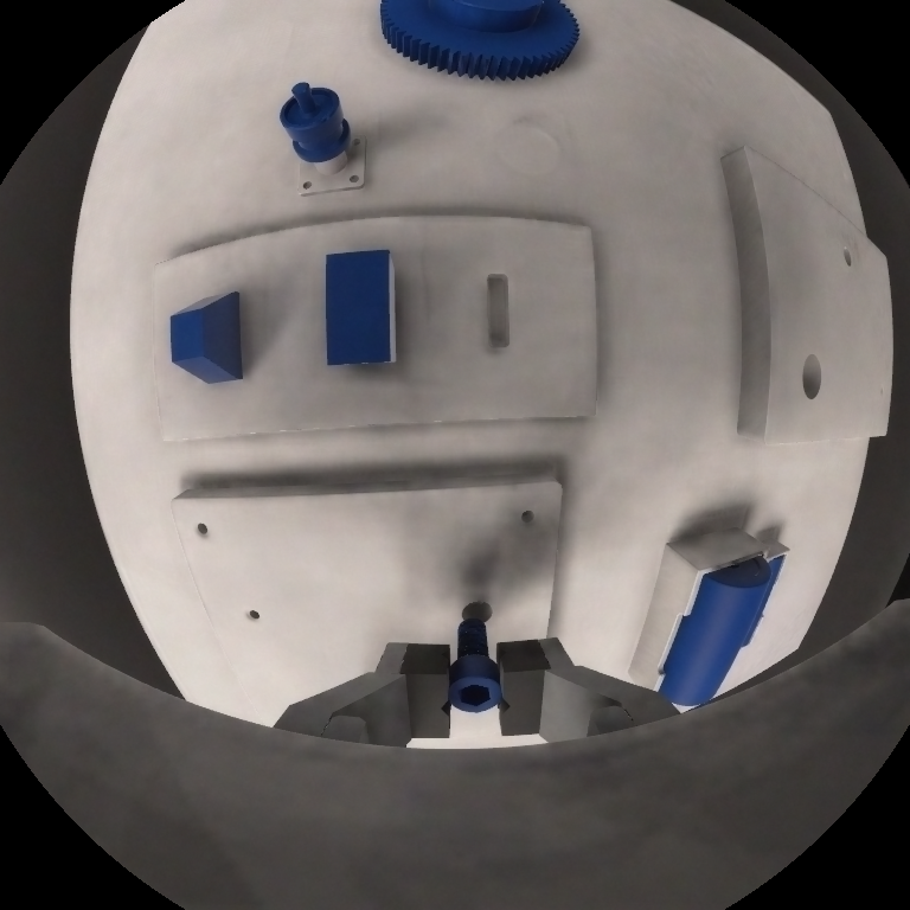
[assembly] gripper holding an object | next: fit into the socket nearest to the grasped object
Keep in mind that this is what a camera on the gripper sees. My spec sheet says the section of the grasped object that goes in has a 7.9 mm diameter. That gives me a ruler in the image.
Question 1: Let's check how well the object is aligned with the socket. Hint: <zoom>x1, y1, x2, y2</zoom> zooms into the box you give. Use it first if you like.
<zoom>390, 570, 540, 720</zoom>
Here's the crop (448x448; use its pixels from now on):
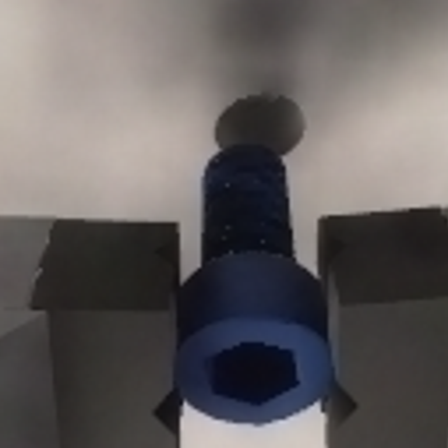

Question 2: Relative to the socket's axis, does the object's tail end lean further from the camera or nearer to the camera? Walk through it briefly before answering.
If it were straight, the object would be seen about 43° from end-on
It's seen about 34° from end-on
Its tail end leans 43 - 34 = 9° nearer to the camera, so its leading end points further from the camera
=> Nearer

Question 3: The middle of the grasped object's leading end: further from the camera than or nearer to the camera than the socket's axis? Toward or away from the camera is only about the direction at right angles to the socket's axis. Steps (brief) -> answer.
Leading end at x=244, y=174, socket at x=260, y=129
Gap along the axis ≈ 3.7 mm
Pushed straight in, it lands at x=239, y=150
Its miss has a component of 15.3 px further from the camera
Scale that way ≈ 7.51 px/mm
Offset = 15.3 / 7.51 = 2.0 mm
=> Further

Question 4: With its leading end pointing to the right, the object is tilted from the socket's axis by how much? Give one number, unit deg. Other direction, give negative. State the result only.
5
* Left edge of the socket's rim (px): x=216, y=139
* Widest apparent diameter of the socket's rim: 91 px
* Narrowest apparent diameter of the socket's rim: 67 px
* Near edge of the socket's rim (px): x=253, y=96
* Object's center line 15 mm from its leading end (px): x=248, y=270
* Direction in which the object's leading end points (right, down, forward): [0.02, -0.12, 0.99]
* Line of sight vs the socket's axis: 41°
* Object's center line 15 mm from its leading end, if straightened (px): x=268, y=286
